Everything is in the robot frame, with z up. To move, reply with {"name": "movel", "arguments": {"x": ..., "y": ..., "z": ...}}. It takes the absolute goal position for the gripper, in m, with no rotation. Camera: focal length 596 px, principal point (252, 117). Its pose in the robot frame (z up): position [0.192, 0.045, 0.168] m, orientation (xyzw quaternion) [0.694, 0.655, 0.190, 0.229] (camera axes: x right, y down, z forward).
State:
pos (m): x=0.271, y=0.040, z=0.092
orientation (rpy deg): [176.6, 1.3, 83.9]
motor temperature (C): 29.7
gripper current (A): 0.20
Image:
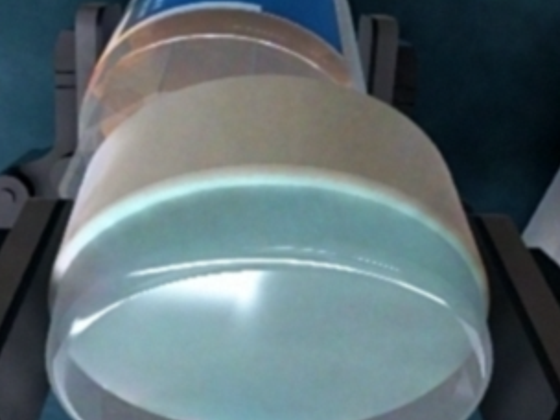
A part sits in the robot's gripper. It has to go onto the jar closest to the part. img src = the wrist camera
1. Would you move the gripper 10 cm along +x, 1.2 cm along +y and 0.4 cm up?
{"name": "movel", "arguments": {"x": 0.371, "y": 0.052, "z": 0.096}}
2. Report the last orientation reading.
[176.6, 1.3, 83.9]
